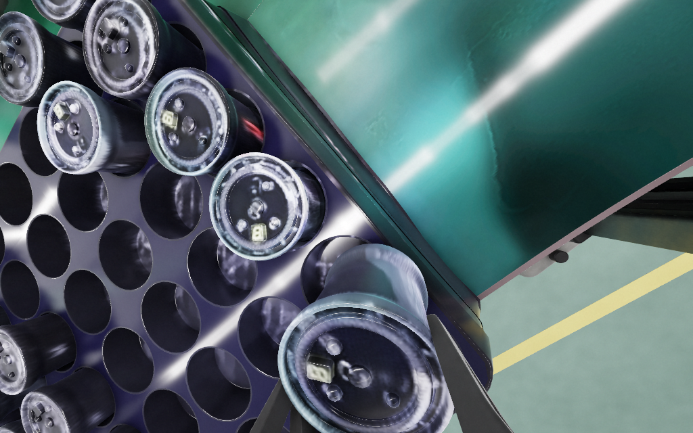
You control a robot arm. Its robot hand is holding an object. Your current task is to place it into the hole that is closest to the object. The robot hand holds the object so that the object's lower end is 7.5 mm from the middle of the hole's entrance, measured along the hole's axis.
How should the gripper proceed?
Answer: Swing the object's rear end 6 degrees towards the camera, pivoting on its leading end. Shift the object 23 mm left and 8 mm away from the camera. Then guide it straight in.

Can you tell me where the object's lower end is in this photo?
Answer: (374, 288)

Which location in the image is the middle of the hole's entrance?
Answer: (344, 282)

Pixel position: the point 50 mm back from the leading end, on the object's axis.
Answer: (365, 341)

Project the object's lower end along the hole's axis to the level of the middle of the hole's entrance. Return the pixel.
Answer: (375, 284)

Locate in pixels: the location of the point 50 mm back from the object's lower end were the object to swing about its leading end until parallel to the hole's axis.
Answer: (367, 331)
